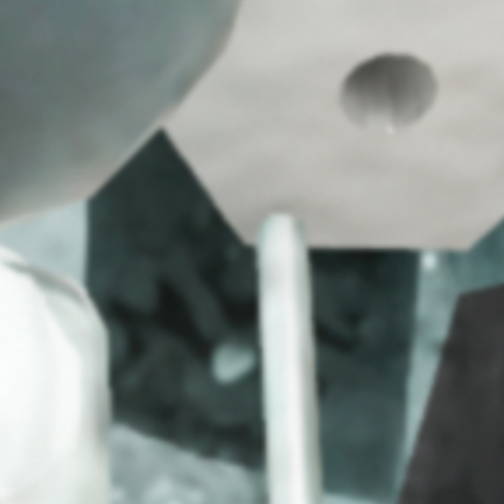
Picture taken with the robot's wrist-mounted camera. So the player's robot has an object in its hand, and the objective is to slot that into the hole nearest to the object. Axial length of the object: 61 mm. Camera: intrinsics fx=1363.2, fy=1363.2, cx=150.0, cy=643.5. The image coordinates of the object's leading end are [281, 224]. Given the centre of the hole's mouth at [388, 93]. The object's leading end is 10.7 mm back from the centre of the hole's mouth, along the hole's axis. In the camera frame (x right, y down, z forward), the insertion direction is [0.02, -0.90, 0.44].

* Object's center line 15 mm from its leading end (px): [289, 379]
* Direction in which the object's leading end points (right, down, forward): [-0.02, -0.96, 0.28]
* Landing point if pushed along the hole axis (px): [278, 135]
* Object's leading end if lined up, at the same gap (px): [395, 184]
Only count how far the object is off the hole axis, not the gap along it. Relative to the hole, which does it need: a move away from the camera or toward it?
toward
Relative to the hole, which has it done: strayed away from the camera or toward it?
away
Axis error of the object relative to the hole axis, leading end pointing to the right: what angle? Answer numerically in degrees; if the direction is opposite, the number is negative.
-1
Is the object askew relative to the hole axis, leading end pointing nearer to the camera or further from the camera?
Nearer
